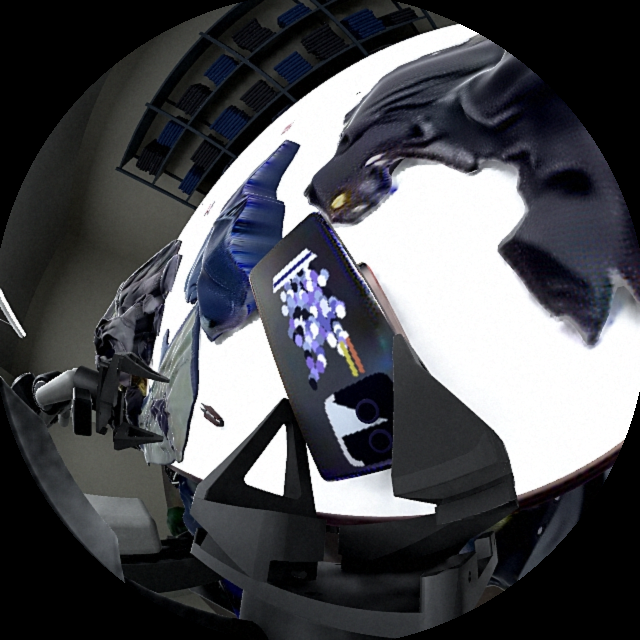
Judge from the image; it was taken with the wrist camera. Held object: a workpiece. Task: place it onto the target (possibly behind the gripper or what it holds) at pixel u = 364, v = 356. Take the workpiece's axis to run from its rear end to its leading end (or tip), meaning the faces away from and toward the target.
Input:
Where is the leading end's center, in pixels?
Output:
(327, 339)
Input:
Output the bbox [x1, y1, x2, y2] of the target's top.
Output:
[307, 258, 448, 469]
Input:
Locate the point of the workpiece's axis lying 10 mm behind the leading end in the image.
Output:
(318, 338)
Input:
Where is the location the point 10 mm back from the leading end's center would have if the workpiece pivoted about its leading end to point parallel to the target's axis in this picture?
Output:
(317, 335)
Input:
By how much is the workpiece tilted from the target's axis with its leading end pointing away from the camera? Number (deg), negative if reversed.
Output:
+7.9
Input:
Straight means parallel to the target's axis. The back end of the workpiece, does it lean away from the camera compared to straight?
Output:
No
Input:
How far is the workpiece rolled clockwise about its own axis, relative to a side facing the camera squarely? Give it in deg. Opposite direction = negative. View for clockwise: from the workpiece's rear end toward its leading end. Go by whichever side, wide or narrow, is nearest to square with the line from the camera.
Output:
-34.5
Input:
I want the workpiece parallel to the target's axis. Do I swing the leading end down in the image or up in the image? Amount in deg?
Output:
down, 7.1°
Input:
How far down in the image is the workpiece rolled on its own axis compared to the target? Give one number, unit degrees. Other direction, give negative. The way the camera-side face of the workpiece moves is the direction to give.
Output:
-0.8
